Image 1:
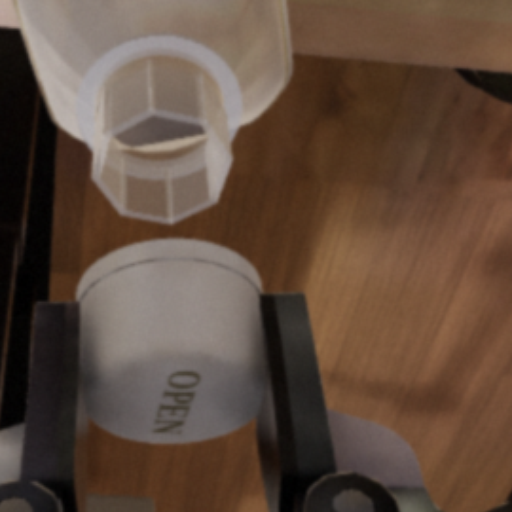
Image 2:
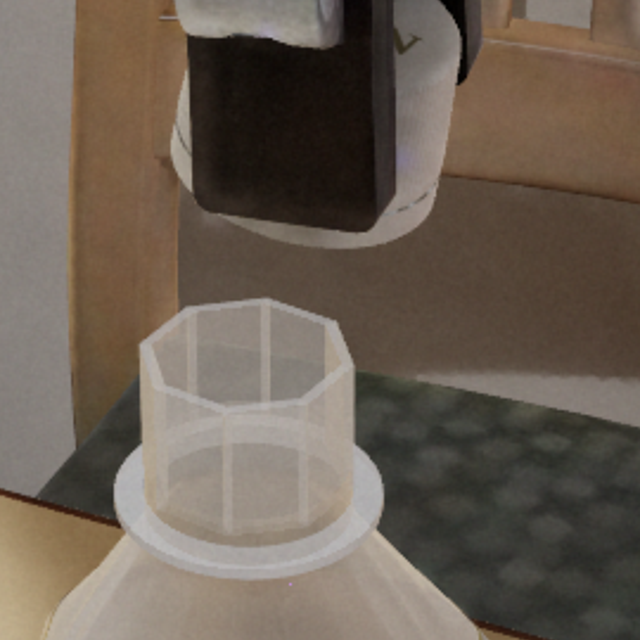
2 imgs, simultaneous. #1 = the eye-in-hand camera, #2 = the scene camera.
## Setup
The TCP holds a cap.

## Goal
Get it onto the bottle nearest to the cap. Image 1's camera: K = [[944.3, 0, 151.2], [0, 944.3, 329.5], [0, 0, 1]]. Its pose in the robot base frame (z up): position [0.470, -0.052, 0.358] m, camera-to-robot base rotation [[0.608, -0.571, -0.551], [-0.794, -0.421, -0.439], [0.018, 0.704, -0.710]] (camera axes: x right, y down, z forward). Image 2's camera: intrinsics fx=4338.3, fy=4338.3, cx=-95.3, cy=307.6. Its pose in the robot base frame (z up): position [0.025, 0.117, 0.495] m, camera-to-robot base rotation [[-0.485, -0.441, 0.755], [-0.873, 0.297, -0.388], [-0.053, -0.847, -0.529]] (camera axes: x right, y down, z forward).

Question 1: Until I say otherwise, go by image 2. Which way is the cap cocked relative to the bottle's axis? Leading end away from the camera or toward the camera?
away
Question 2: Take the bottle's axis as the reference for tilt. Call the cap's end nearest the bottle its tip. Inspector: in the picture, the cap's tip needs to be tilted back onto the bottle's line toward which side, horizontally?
Right
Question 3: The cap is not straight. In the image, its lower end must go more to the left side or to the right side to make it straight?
right
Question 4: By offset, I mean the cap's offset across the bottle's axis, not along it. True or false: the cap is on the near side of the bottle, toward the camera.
True
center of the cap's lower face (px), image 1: (168,295)
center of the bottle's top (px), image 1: (161,169)
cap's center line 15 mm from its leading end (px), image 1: (173,371)
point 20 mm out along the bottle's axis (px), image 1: (164,239)
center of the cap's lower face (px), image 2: (302,170)
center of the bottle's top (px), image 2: (245,355)
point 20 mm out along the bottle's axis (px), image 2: (243,210)
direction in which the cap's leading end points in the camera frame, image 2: [-0.13, 0.81, 0.58]
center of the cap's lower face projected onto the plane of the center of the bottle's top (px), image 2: (303,362)
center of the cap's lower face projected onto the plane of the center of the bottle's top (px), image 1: (164,200)
